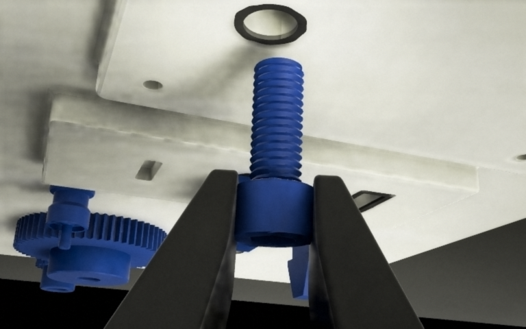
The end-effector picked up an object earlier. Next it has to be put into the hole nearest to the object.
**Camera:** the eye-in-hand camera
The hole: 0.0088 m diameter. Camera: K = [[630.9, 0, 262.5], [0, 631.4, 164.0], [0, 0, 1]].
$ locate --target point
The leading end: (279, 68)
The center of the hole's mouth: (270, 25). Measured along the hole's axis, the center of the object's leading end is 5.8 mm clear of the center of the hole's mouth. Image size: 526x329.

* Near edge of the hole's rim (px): (270, 9)
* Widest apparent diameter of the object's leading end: 50 px
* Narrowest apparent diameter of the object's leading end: 22 px
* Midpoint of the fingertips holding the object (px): (283, 182)
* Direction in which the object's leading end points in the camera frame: [0.04, -0.96, 0.29]
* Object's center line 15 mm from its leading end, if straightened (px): (276, 154)
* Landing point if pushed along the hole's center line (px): (279, 37)
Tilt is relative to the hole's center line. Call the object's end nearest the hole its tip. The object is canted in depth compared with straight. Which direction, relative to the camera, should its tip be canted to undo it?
Away from the camera
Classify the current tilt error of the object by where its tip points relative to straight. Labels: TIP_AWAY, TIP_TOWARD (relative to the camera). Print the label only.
TIP_TOWARD
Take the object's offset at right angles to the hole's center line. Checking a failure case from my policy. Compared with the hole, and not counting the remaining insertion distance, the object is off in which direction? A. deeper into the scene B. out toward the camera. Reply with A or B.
A
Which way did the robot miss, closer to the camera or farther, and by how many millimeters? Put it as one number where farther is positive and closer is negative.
+3.7 mm
